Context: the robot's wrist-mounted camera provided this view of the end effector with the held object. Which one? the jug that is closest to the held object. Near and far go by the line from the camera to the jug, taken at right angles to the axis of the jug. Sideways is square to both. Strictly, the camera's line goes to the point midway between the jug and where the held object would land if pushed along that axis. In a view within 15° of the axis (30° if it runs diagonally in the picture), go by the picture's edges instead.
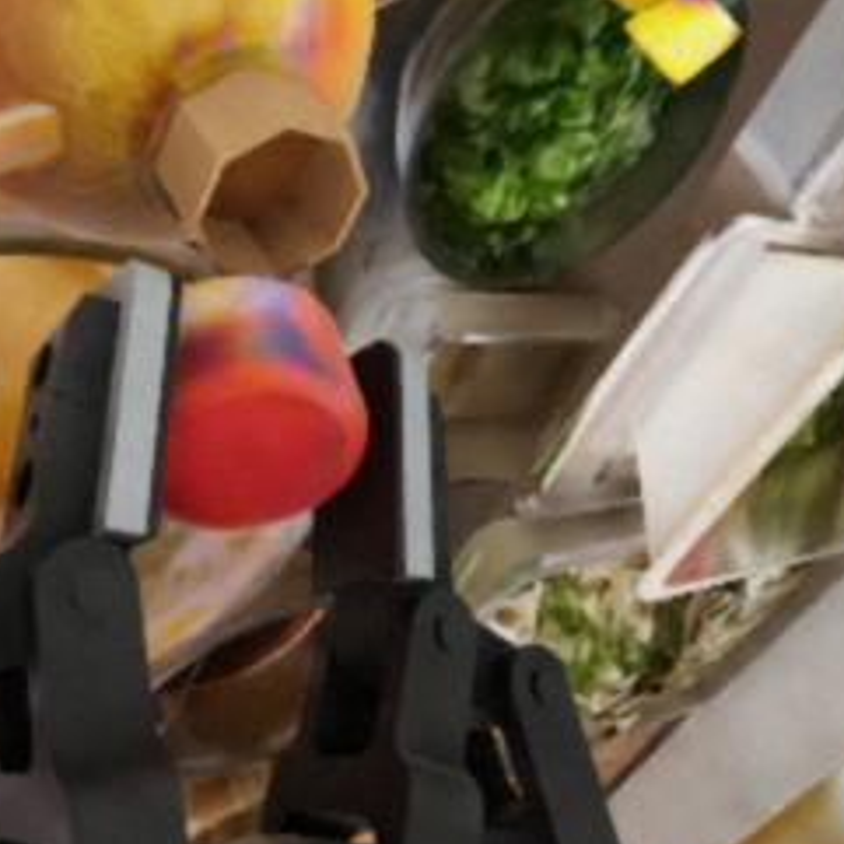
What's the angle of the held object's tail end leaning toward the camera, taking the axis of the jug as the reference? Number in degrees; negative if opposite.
+6
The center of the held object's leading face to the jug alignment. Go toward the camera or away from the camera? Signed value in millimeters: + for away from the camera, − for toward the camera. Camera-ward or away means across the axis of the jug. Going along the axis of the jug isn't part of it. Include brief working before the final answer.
Leading end at (229, 360), jug at (283, 208)
Gap along the axis ≈ 8.8 mm
Pushed straight on, it lands at (210, 326)
Its miss has a component of 60.9 px away from the camera
Scale that way ≈ 4.57 px/mm
Offset = 60.9 / 4.57 = 13.3 mm
Answer: -13.3
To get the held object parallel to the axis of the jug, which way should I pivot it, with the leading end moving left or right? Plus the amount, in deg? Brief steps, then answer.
Leading end at (229, 360)
20 mm back along its center line: (251, 452)
If it were straight, that would be at (278, 448)
The difference has a component of 23.9 px left
At about 6.83 px/mm, that's 23.9 / 6.83 = 3.5 mm
Its tail end leans asin(3.5 / 20) = 10° that way, so its leading end points right
Answer: Left, 10 degrees
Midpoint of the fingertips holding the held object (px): (256, 364)
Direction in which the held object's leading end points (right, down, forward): [-0.24, -0.69, 0.68]
